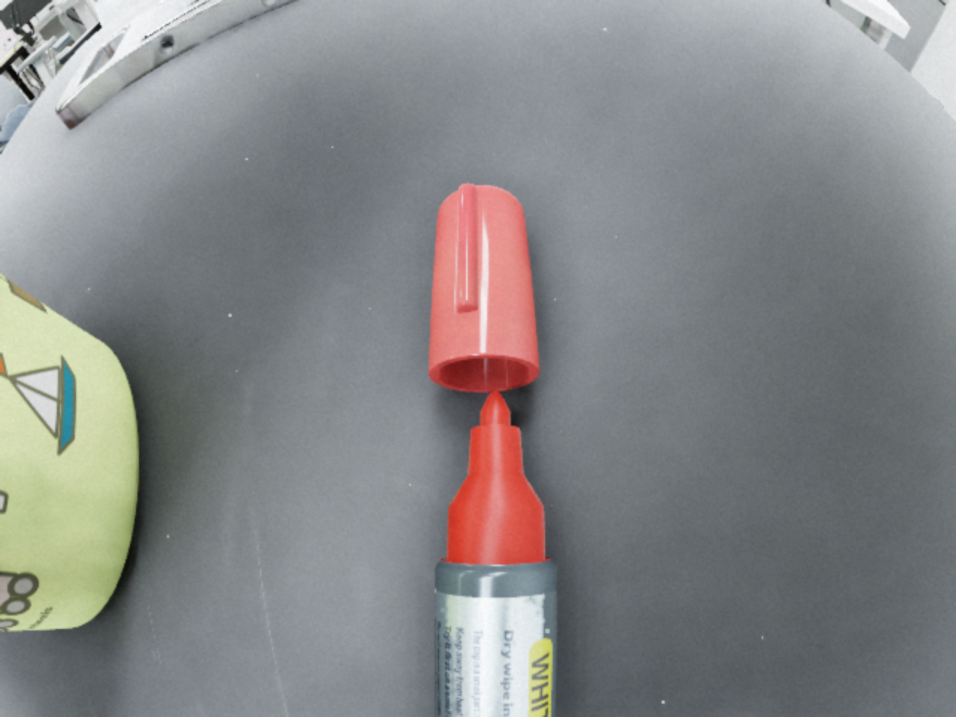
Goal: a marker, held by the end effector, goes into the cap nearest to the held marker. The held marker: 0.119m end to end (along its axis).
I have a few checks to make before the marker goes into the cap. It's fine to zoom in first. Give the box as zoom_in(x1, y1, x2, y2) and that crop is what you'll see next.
zoom_in(290, 290, 620, 620)
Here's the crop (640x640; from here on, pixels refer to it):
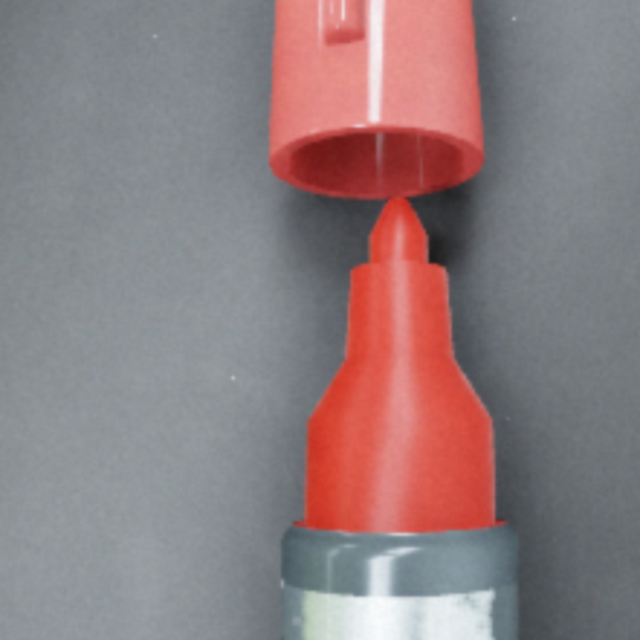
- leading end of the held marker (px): (398, 197)
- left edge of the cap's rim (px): (285, 169)
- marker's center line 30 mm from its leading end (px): (400, 571)
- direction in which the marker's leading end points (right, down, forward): [0.00, -0.93, 0.38]
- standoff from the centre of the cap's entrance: 2.7 mm
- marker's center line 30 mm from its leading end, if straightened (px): (405, 571)
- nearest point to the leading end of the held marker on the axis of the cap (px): (377, 198)
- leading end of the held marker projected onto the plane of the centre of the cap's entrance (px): (397, 165)
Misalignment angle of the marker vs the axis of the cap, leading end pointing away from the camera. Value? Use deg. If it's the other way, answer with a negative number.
0
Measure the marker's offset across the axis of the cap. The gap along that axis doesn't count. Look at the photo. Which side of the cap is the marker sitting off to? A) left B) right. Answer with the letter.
B
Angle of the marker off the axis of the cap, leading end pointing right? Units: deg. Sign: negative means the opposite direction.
1
